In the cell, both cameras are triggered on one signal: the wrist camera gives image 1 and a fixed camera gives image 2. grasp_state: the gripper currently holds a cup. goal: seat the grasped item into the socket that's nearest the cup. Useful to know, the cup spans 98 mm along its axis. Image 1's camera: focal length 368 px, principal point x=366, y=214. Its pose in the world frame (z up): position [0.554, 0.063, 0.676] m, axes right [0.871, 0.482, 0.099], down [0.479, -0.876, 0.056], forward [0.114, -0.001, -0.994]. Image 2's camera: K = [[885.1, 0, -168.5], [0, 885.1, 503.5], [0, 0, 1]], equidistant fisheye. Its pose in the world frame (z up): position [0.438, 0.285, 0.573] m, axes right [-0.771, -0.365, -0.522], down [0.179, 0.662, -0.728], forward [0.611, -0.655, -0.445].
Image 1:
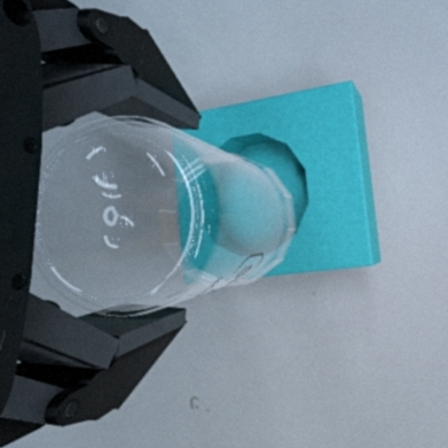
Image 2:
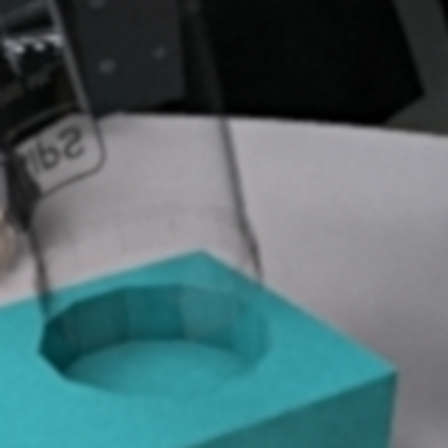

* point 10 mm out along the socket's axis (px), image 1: x=241, y=192
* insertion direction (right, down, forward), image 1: [0.20, 0.04, 0.98]
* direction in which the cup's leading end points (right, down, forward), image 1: [0.07, 0.04, 1.00]
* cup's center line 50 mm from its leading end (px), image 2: x=119, y=153
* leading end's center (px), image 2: x=152, y=293
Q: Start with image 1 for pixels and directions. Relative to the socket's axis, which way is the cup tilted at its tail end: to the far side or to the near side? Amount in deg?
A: near side, 7.7 degrees
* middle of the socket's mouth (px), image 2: x=155, y=333
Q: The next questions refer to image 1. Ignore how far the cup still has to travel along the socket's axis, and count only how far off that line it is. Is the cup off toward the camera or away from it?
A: away
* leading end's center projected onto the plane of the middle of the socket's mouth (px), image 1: x=239, y=220
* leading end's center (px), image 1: x=234, y=220
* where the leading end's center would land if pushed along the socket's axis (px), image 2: x=154, y=309
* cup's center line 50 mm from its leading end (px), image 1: x=189, y=218
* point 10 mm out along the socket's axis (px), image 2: x=153, y=305
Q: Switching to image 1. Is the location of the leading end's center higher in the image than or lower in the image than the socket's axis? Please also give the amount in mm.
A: lower, 17.0 mm
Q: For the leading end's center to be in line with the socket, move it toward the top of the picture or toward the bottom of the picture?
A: up
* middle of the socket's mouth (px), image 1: x=250, y=194
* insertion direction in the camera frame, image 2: [0.24, 0.79, 0.57]
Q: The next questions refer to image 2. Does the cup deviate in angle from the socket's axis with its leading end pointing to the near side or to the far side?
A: far side
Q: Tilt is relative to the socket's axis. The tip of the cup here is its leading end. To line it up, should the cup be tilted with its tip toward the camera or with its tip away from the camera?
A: Tilt it 2.6° with its tip toward the camera.
